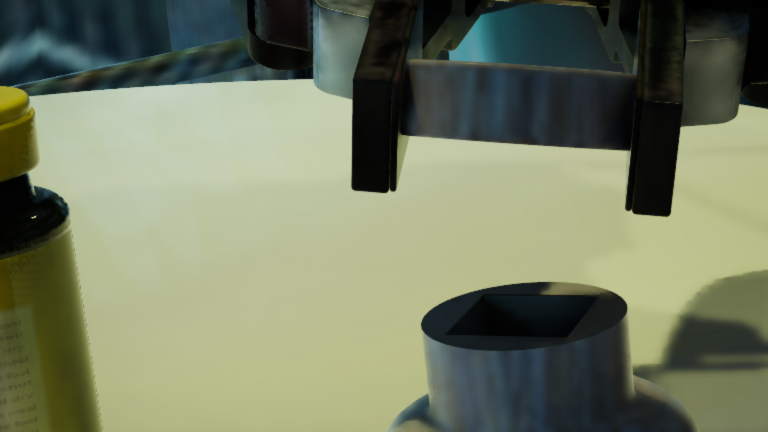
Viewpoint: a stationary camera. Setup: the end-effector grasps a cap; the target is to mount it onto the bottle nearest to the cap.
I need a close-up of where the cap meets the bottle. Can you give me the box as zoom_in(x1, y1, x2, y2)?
zoom_in(340, 12, 760, 432)
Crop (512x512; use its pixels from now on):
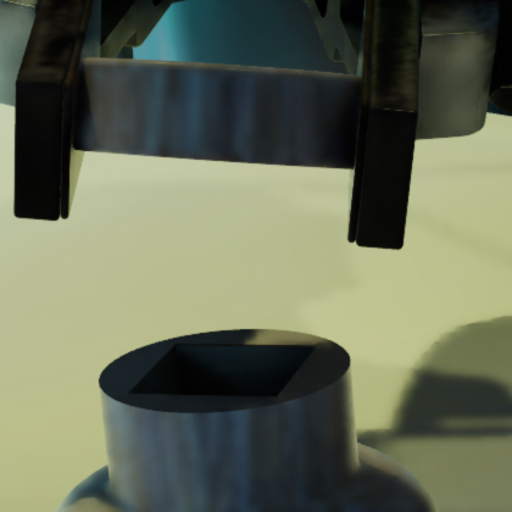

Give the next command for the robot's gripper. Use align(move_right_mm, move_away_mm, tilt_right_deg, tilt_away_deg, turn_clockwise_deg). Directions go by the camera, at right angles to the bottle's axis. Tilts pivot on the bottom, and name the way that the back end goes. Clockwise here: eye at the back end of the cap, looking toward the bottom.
align(-1.6, 0.2, -9, -13, 0)

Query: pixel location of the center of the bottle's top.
(223, 369)

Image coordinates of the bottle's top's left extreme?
(97, 380)

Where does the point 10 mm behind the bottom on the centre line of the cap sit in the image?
(221, 85)

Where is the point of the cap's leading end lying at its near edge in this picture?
(223, 161)

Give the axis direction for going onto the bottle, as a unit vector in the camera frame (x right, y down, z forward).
[0.11, 0.96, 0.27]

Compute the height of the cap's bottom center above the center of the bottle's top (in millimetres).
29.8

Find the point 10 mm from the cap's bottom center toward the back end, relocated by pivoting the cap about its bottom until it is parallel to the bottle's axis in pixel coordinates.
(209, 86)

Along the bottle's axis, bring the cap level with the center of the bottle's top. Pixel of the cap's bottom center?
(235, 368)
